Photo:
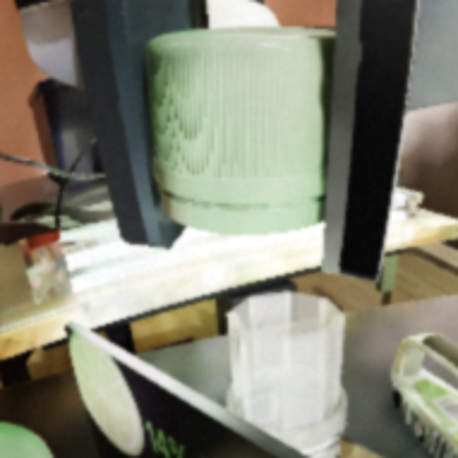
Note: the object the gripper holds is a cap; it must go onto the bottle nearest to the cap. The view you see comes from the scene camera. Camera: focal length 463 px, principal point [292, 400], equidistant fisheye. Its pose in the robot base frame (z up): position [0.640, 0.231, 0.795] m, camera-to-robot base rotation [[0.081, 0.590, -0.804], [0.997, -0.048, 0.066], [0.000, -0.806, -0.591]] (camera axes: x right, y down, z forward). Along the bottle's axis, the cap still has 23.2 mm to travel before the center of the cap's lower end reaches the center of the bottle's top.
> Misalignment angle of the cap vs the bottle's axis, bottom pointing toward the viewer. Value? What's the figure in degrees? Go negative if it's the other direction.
-13

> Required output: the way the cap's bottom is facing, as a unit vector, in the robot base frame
[-0.22, -0.02, -0.98]

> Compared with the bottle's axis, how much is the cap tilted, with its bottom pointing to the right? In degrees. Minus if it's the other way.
-1

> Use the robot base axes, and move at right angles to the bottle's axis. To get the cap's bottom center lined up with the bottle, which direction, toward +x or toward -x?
-x

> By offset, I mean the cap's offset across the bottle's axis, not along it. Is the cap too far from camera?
No

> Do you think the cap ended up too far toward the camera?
Yes

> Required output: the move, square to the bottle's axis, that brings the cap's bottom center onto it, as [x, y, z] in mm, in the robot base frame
[-9.4, 5.0, 0.0]

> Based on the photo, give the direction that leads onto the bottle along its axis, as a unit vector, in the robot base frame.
[0.00, 0.00, -1.00]

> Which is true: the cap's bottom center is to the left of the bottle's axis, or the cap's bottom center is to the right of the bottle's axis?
left

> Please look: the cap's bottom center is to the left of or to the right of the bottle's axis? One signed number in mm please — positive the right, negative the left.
-4.6

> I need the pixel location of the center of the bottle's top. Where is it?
[285, 313]

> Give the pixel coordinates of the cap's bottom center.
[253, 194]

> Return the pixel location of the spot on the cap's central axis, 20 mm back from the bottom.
[252, 51]

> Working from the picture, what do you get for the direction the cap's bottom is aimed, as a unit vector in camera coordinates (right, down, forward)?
[-0.03, 0.66, 0.75]

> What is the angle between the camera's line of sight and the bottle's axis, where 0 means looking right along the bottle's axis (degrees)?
64°

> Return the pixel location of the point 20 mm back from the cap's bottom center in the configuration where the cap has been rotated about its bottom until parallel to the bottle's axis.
[250, 52]

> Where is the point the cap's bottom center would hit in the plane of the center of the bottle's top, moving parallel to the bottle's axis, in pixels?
[258, 340]

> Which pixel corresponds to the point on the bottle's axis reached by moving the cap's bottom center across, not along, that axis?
[284, 182]
